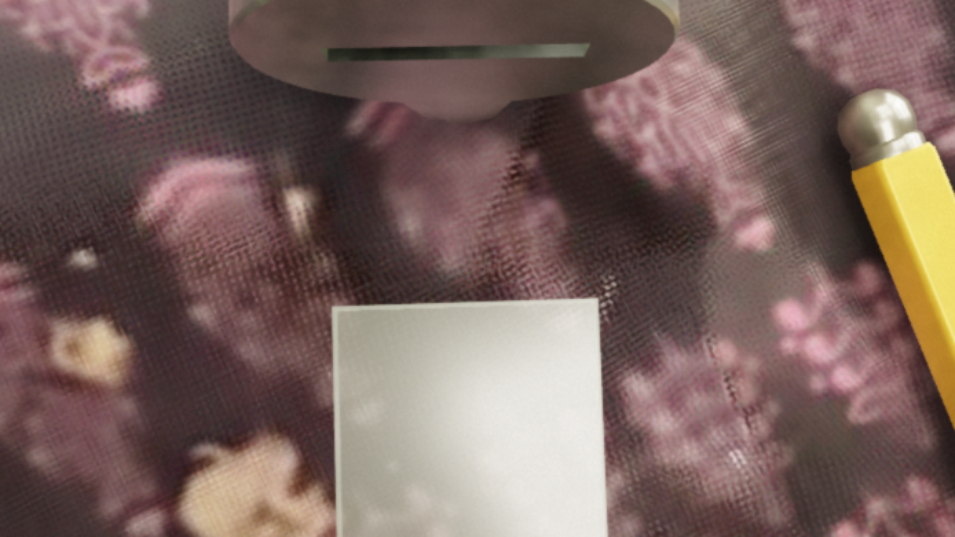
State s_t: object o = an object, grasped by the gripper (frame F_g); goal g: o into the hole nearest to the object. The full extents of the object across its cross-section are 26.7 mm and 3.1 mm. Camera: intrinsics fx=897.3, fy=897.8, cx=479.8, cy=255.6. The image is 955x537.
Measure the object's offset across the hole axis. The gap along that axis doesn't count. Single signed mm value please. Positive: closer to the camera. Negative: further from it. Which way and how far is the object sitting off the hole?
4
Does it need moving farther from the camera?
Yes.
